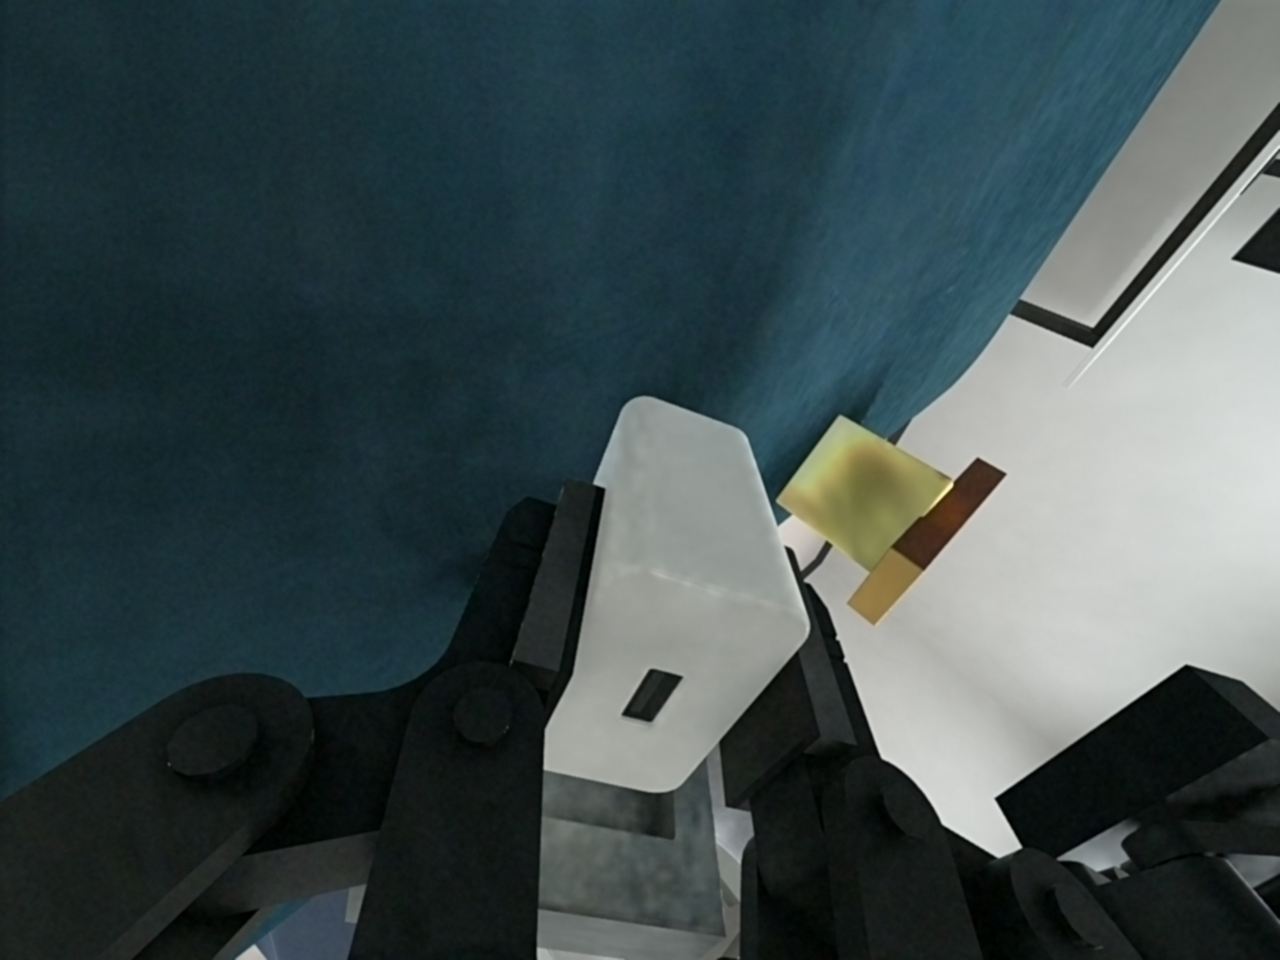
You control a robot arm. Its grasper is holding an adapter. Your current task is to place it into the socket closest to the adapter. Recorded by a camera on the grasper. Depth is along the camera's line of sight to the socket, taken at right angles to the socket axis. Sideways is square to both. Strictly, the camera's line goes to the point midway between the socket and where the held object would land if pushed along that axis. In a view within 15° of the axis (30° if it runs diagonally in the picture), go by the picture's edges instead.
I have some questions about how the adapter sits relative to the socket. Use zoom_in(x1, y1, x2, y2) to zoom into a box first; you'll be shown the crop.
zoom_in(90, 270, 780, 960)
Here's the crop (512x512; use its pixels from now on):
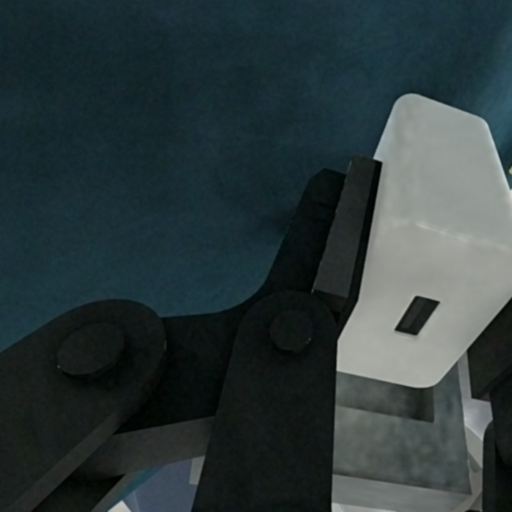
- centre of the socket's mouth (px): [385, 321]
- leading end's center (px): [383, 289]
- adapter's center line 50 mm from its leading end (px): [456, 154]
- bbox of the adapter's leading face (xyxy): [322, 218, 425, 391]
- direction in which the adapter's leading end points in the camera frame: [-0.35, 0.78, 0.52]
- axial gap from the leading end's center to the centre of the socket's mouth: 19.2 mm
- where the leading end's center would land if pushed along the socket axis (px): [364, 326]
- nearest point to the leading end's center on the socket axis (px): [405, 284]
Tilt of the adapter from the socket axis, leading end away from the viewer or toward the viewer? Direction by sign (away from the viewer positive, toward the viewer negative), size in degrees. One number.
1
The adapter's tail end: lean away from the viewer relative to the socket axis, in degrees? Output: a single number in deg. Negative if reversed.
-1
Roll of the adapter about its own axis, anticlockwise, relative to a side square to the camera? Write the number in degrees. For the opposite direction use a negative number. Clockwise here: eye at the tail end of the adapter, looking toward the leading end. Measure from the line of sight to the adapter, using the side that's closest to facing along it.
19
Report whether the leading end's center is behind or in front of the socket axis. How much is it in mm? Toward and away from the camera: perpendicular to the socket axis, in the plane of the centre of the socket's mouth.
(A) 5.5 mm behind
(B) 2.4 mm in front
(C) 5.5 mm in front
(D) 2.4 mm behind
C
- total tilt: 2 degrees
